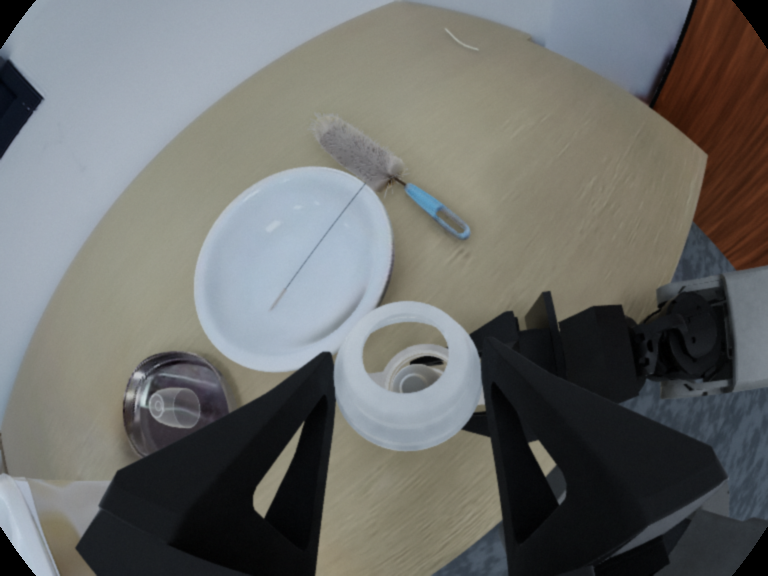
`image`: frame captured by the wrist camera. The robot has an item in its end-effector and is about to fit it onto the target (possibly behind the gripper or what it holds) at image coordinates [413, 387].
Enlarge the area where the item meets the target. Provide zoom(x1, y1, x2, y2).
zoom(300, 250, 540, 490)
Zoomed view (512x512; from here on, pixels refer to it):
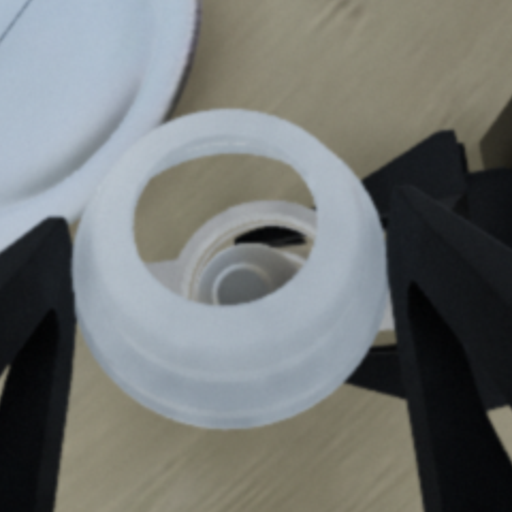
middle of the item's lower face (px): (230,274)
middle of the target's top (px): (242,293)
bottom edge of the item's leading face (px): (229,429)
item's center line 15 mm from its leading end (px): (227,240)
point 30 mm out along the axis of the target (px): (226,286)
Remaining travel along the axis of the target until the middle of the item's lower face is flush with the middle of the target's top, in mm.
Hard to tell when looking along the axis: about 10 to 24 mm. A look from the side would settle it.
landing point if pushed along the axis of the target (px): (239,280)
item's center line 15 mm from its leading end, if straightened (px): (220,267)
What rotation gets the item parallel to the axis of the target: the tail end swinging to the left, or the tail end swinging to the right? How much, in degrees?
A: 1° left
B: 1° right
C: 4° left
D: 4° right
C
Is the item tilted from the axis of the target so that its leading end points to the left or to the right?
left
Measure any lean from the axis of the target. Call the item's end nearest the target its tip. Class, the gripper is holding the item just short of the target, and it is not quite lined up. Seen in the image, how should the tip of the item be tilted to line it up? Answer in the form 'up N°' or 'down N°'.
up 16°
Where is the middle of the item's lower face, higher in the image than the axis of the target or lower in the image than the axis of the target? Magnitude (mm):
2.4 mm higher
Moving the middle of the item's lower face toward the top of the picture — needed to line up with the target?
no
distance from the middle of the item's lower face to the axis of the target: 2.5 mm
